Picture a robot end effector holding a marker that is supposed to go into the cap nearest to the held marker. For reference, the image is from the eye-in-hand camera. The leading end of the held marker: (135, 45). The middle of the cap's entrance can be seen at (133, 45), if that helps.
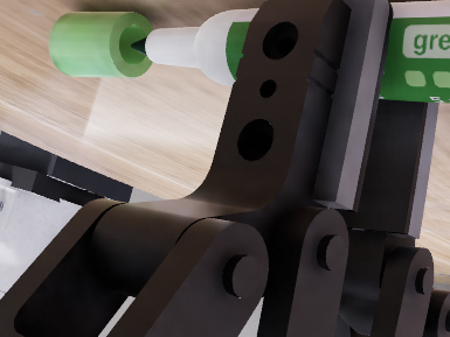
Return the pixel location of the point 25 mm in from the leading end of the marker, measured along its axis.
(212, 48)

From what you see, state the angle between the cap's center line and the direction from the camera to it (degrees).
44

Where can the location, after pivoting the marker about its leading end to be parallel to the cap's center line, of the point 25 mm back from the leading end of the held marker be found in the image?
(217, 46)

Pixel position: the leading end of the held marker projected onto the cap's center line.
(136, 45)

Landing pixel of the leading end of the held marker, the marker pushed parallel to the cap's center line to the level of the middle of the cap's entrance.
(132, 45)

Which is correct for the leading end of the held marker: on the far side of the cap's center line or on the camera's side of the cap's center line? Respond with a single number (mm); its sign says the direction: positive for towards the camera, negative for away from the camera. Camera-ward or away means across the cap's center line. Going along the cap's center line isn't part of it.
0.4

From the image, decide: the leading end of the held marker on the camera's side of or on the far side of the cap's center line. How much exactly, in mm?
0.4 mm to the camera's side

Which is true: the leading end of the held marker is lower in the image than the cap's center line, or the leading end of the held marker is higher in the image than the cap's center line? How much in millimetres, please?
0.2 mm lower

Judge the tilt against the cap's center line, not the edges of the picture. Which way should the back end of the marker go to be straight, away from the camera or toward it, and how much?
Away from the camera, 3 degrees.

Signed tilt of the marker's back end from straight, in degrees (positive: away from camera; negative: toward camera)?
-3°

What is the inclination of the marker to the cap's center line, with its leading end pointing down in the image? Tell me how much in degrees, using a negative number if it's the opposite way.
-1
